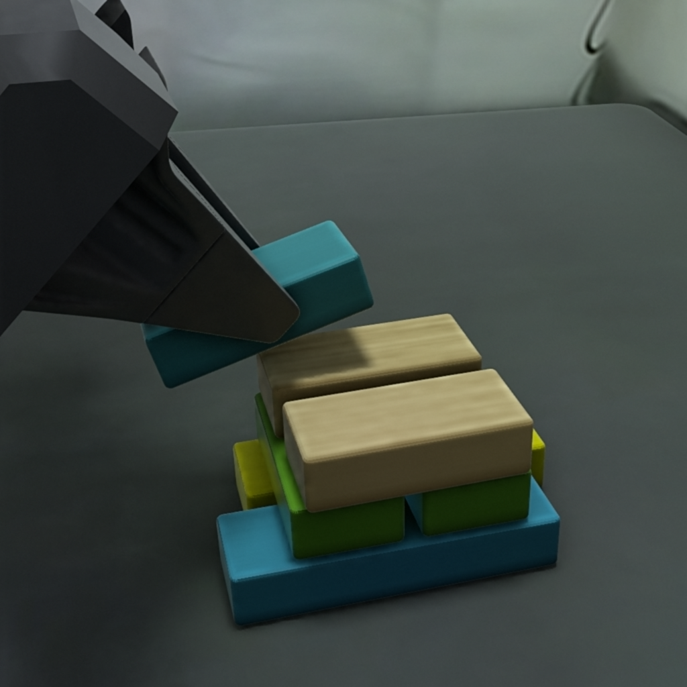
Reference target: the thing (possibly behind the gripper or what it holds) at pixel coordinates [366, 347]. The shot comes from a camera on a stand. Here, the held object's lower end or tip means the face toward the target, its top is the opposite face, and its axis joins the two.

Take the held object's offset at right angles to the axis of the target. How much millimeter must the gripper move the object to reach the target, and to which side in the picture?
26.9 mm to the right
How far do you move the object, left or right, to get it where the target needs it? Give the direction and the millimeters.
26.9 mm right
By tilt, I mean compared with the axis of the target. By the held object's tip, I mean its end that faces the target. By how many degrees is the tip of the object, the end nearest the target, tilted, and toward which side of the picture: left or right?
14° to the right
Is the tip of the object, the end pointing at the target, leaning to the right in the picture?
Yes
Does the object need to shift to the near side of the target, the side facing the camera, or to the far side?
far
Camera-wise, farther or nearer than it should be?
Nearer
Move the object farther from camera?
Yes
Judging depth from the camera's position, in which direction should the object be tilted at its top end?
Away from the camera's position
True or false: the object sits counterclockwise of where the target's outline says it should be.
True.
